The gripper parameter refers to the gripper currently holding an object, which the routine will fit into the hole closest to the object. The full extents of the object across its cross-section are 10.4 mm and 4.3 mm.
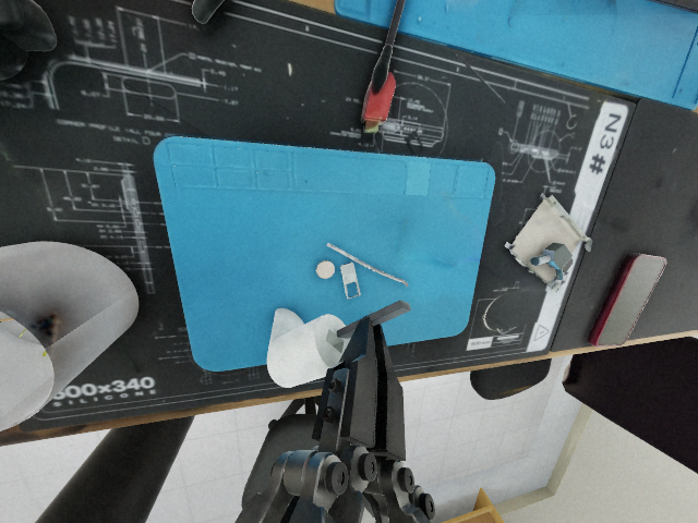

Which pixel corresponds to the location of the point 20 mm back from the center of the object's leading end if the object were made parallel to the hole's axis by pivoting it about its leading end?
(366, 324)

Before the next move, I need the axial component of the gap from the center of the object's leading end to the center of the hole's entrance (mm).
2.4 mm

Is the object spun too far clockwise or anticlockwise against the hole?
anticlockwise

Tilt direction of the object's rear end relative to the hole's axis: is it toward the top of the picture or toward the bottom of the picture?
up

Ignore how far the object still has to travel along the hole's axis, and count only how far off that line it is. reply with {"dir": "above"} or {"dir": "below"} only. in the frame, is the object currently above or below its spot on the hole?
{"dir": "above"}

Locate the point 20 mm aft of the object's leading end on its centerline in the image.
(364, 324)

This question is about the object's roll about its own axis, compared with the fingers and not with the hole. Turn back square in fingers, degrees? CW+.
+23°

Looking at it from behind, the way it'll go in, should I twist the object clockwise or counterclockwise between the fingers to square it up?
clockwise

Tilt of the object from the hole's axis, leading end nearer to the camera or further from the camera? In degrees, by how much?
further, 3 degrees

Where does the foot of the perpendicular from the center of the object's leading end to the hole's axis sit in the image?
(338, 339)

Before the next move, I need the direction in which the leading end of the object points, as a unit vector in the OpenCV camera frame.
[-0.72, 0.50, 0.48]

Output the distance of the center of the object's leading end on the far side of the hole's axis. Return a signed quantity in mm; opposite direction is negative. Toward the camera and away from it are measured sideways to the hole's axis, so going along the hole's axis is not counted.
5.2

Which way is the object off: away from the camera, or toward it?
away

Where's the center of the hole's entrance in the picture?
(335, 340)

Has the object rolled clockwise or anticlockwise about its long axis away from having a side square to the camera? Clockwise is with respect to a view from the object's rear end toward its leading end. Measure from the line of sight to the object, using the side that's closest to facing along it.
clockwise

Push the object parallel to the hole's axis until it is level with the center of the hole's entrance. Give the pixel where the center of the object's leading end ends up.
(338, 336)

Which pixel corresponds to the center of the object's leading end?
(341, 335)
